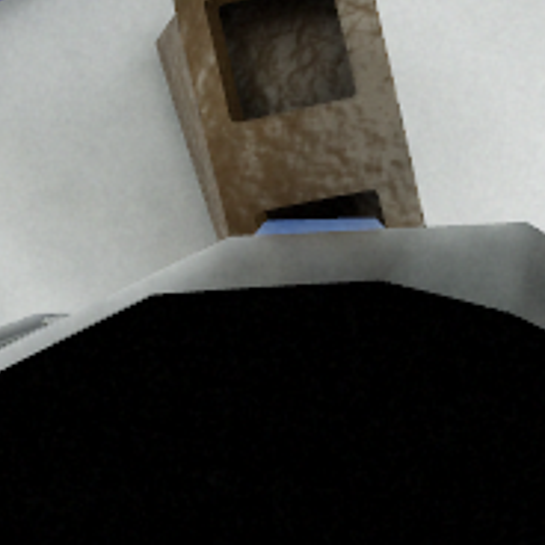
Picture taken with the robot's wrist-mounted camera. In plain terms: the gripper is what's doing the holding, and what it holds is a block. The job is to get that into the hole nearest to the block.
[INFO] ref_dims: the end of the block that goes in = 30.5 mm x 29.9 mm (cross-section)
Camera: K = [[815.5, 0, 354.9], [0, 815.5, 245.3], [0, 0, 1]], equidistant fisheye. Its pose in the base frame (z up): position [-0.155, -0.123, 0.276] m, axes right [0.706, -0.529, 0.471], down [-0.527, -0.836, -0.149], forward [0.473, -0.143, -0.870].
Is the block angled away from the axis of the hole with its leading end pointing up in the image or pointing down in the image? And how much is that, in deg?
down, 5°
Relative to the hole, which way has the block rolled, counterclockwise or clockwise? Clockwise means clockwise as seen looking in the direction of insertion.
clockwise
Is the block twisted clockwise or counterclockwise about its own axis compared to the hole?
clockwise
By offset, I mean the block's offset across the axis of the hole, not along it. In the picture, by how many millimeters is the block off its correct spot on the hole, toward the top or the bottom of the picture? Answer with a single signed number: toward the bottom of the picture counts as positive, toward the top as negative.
+1.6 mm
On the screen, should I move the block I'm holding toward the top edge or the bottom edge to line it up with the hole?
top
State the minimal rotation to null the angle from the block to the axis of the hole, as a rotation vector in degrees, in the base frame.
[2, -7, 1]
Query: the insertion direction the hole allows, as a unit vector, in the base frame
[0.60, 0.00, -0.80]
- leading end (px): (323, 277)
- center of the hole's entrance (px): (329, 262)
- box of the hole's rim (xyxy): [253, 185, 405, 334]
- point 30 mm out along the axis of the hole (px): (319, 289)
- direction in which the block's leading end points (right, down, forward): [-0.03, -0.10, 0.99]
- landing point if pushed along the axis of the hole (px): (327, 267)
